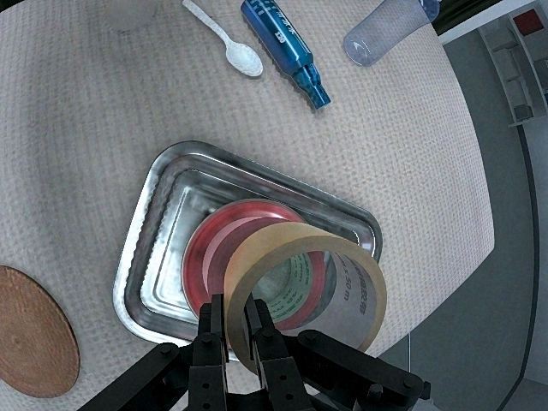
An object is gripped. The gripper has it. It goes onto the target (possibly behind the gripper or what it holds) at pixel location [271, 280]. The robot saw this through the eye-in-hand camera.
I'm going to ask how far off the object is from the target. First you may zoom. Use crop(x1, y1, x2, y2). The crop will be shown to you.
crop(140, 140, 400, 400)
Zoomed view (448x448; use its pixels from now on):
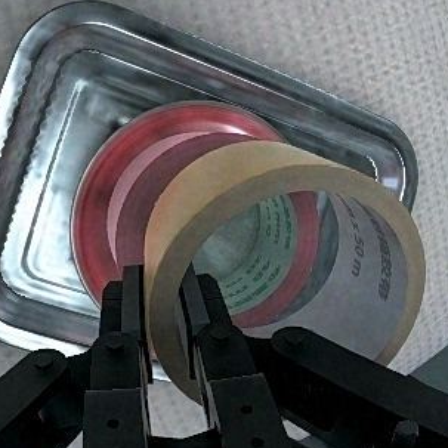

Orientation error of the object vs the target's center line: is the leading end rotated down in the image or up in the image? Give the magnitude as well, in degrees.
up, 6°

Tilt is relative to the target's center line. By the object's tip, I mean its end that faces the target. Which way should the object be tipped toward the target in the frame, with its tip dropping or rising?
dropping
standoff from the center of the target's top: 26 mm
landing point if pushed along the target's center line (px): [233, 236]

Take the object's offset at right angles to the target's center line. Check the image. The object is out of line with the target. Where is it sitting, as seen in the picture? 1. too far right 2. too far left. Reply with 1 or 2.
1
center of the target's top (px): [225, 241]
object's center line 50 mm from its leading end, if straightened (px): [315, 283]
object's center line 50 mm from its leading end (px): [293, 301]
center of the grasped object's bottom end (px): [255, 249]
